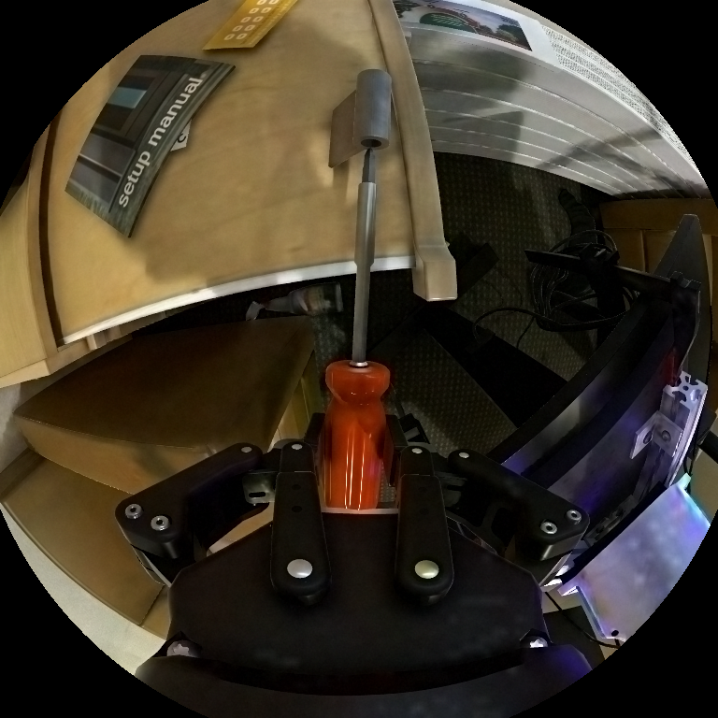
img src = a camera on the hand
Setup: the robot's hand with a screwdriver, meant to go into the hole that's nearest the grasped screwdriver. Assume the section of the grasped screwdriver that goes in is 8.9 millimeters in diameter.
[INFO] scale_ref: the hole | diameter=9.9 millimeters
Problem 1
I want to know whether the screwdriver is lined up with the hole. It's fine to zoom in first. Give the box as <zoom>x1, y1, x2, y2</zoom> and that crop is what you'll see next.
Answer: <zoom>320, 110, 420, 210</zoom>
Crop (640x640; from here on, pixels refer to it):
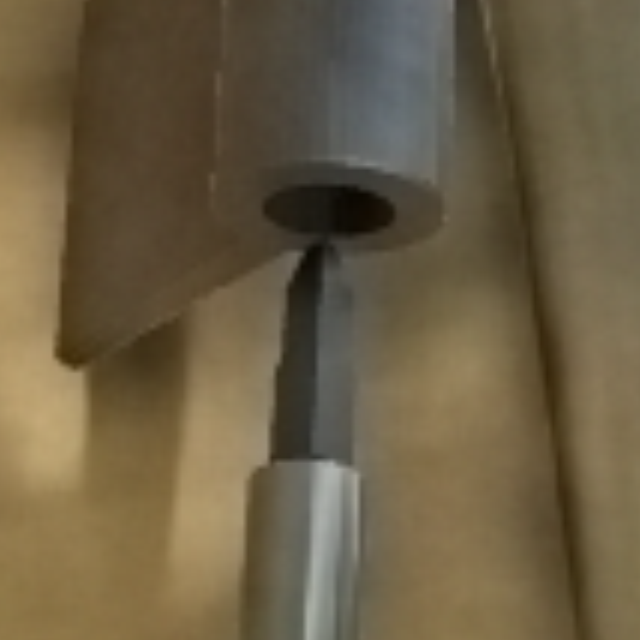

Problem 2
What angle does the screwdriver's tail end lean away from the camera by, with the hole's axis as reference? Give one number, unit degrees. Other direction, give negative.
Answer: -8.3

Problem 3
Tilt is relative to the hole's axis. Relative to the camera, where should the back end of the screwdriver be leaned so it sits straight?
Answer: Away from the camera

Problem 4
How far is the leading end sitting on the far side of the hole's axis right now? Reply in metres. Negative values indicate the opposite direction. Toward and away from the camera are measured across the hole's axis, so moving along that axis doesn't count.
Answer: 0.0032

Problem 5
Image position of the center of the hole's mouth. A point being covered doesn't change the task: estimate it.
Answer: [329, 211]

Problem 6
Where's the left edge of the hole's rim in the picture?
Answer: [261, 208]

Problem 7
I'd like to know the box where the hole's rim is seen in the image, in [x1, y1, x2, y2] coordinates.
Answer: [262, 184, 396, 236]

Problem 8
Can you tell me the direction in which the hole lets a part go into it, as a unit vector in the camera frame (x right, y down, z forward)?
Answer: [0.04, -0.94, -0.35]

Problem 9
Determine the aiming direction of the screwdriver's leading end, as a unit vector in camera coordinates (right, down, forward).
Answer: [0.05, -0.98, -0.21]

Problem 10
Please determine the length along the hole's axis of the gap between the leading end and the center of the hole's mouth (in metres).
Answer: 0.0018 m

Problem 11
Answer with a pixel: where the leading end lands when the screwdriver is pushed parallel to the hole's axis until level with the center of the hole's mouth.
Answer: [322, 227]
